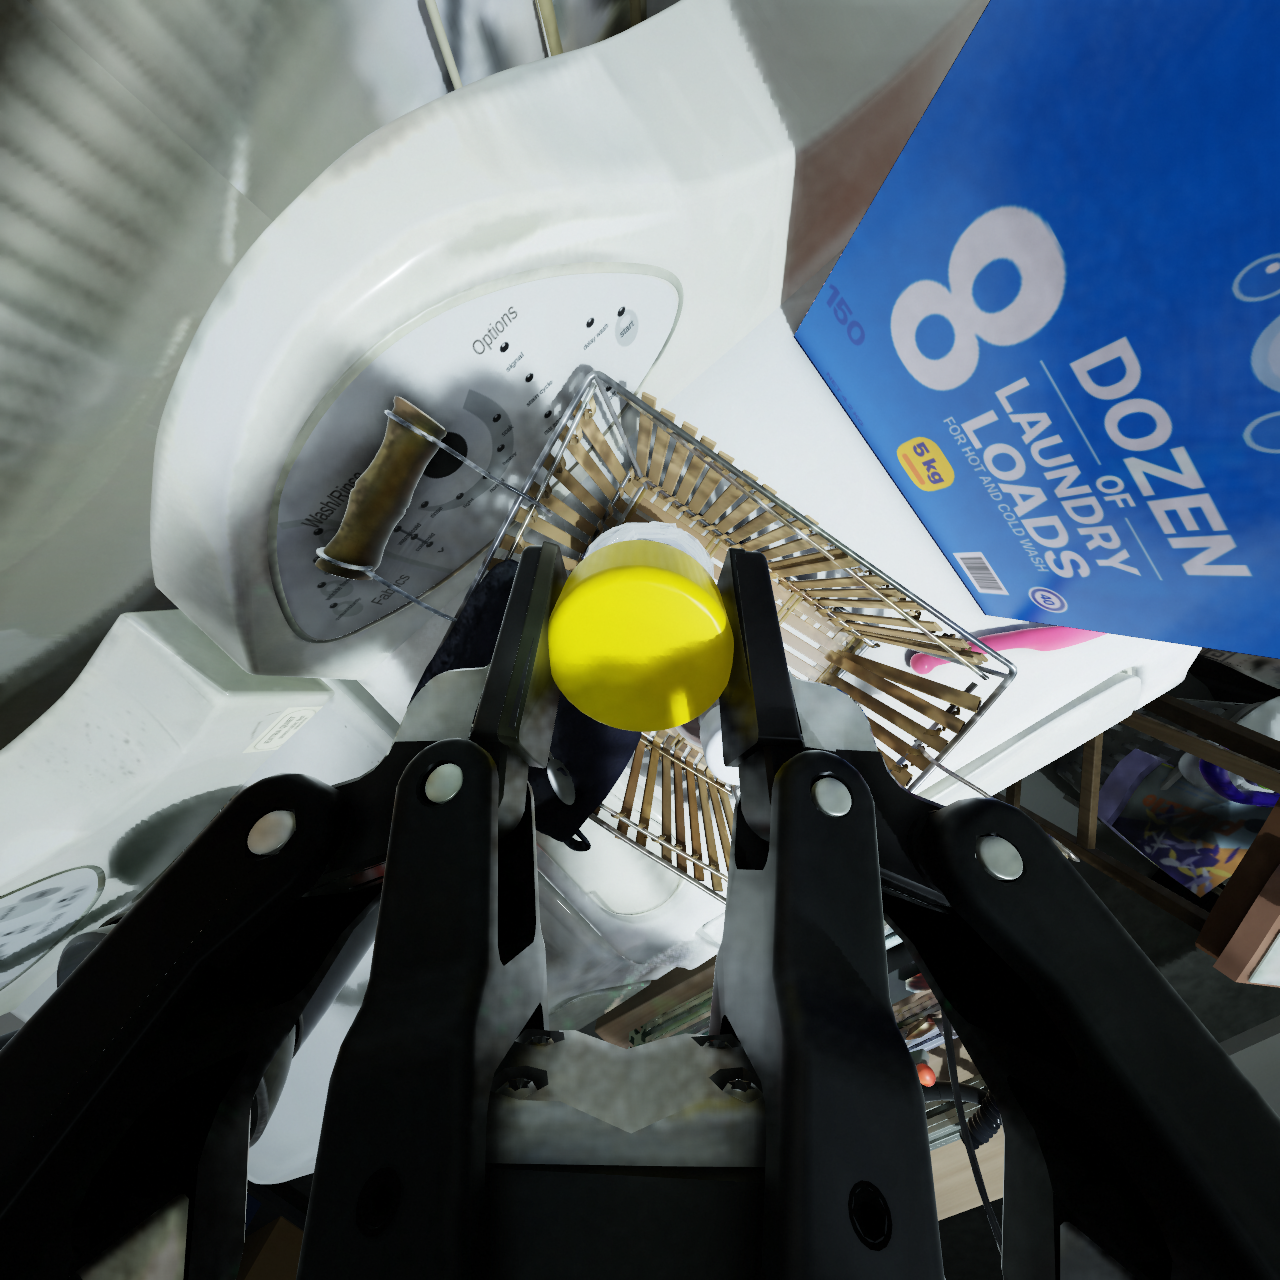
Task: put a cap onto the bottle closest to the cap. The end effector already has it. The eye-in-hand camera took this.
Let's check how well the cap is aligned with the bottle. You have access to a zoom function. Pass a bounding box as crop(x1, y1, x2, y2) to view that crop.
crop(470, 410, 770, 710)
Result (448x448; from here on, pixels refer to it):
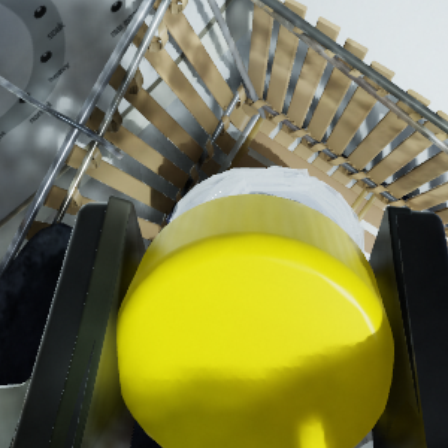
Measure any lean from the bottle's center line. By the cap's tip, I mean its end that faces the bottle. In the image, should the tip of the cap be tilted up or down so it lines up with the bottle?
down
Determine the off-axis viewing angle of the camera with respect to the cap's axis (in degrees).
28
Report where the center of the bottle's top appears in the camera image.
(280, 264)
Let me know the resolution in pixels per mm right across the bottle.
5.9
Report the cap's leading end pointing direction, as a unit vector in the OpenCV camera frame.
[0.03, -0.51, 0.86]
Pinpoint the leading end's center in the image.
(256, 316)
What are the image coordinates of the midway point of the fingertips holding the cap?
(258, 252)
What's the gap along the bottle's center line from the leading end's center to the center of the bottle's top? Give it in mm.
Hard to tell from nearly end-on: about 10 to 21 mm. A side view would help.
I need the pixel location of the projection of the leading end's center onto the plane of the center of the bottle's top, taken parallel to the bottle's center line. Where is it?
(259, 301)
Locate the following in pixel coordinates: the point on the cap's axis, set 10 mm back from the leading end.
(254, 352)
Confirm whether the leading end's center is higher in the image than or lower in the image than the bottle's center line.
lower
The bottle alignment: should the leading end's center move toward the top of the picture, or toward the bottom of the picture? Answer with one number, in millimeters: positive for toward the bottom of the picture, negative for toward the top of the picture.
-6.3
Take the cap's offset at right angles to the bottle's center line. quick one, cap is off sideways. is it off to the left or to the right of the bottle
to the left
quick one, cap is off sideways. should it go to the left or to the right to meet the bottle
to the right
